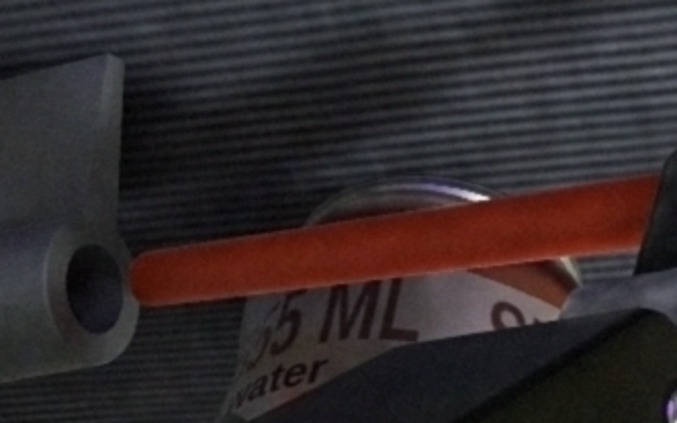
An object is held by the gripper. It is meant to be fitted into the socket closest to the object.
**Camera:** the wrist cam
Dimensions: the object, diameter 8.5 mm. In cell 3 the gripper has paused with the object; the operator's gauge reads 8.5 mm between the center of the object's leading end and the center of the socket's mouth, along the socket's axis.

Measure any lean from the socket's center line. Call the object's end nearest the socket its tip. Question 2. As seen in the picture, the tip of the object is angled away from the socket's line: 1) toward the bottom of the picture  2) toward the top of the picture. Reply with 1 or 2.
2
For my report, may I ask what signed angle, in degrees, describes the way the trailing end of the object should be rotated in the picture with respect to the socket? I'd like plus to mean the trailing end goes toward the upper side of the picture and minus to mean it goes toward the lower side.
+2.1°
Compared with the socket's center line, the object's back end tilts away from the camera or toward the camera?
Toward
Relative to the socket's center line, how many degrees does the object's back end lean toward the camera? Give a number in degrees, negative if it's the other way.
18.2
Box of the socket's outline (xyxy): [65, 243, 123, 334]
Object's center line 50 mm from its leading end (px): (384, 246)
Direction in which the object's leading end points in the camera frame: [-0.80, 0.19, 0.57]
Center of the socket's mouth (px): (95, 288)
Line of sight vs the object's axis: 37.8 deg
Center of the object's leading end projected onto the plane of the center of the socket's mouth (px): (104, 287)
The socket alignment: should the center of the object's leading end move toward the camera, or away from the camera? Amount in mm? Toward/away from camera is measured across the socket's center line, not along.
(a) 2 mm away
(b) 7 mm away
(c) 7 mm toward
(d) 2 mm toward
d
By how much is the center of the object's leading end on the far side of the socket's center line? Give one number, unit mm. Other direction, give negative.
2
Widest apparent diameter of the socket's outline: 92 px
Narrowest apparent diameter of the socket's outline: 56 px
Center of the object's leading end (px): (150, 278)
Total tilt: 18.3 deg
